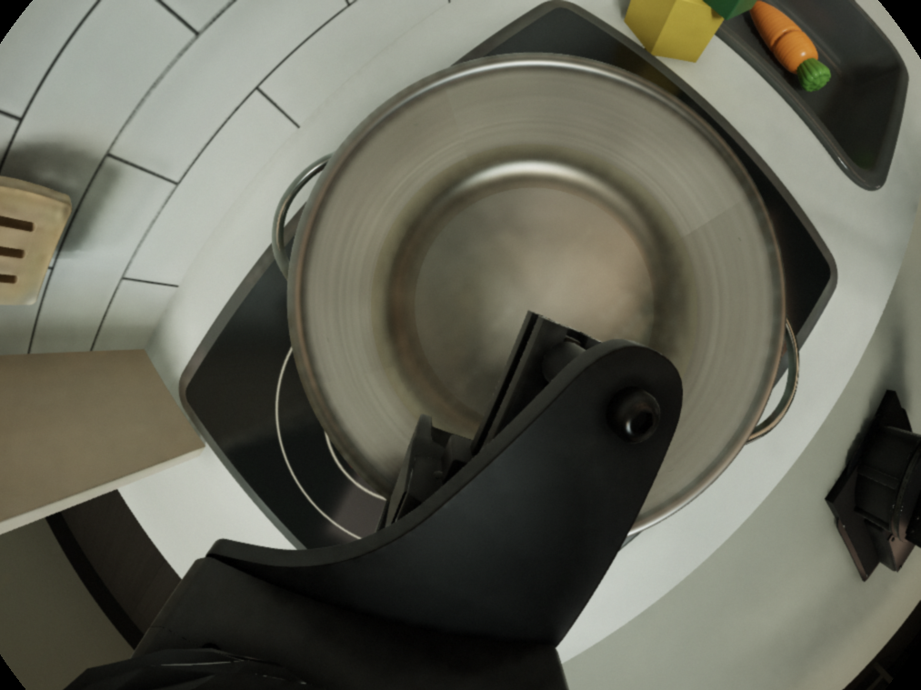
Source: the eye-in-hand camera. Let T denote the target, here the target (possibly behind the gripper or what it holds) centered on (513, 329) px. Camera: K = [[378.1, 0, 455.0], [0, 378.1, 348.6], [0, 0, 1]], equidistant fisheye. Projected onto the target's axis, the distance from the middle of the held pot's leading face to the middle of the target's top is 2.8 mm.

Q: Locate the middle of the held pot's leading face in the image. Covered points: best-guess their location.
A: [536, 304]
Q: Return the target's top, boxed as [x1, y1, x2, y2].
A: [181, 4, 834, 657]
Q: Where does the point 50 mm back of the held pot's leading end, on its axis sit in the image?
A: [548, 280]
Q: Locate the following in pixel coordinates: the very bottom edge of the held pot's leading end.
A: [533, 445]
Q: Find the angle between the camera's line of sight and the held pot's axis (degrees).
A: 6.4 deg
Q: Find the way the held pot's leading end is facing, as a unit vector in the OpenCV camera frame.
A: [0.16, -0.02, 0.99]
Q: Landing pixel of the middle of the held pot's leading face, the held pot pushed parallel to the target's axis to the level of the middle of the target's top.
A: [535, 304]
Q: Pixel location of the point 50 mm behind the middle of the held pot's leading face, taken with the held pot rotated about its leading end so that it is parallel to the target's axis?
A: [556, 285]
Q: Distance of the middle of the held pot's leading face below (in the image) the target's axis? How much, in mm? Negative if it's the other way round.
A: -8.7
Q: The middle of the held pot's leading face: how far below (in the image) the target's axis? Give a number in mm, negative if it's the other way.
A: -8.7
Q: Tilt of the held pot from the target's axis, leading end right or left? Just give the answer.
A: right
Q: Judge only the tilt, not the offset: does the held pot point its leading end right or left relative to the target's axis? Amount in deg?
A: right, 1.8 deg
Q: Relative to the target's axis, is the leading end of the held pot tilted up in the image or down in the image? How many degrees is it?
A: down, 1.0 deg
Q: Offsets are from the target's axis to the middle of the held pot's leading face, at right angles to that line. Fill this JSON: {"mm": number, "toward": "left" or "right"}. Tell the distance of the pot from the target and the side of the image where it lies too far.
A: {"mm": 7.8, "toward": "right"}
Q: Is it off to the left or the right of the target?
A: right
